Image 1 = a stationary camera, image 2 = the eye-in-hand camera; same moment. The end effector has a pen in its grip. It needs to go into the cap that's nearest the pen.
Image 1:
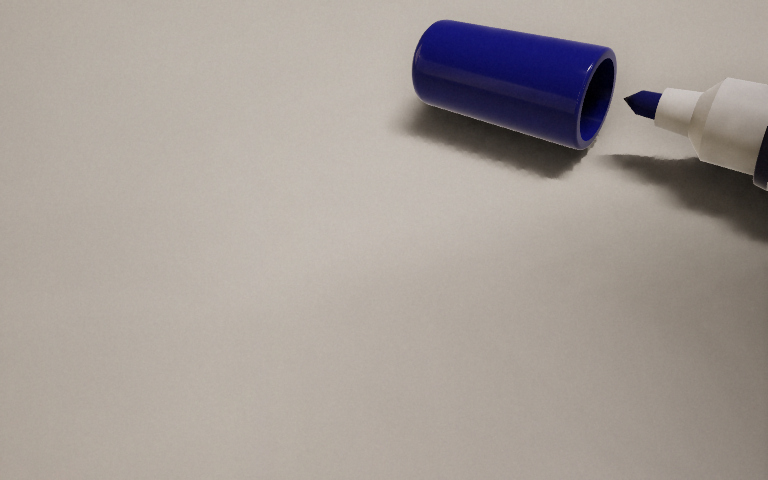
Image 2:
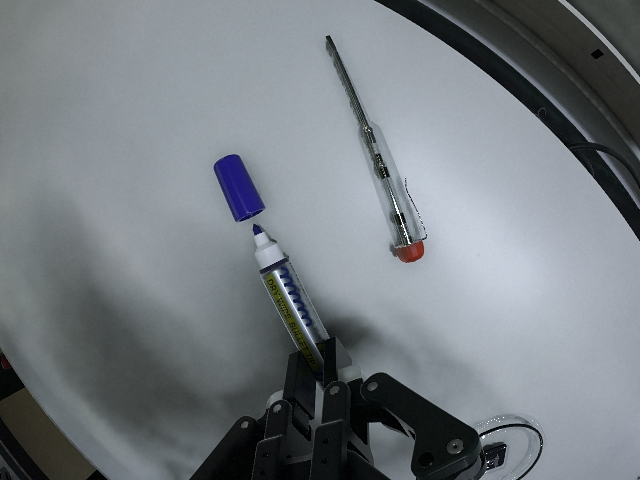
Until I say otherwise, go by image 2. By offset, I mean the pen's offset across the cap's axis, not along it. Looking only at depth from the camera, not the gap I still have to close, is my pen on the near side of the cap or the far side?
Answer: It's on the near side.

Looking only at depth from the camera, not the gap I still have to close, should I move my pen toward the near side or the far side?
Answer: Toward the far side.
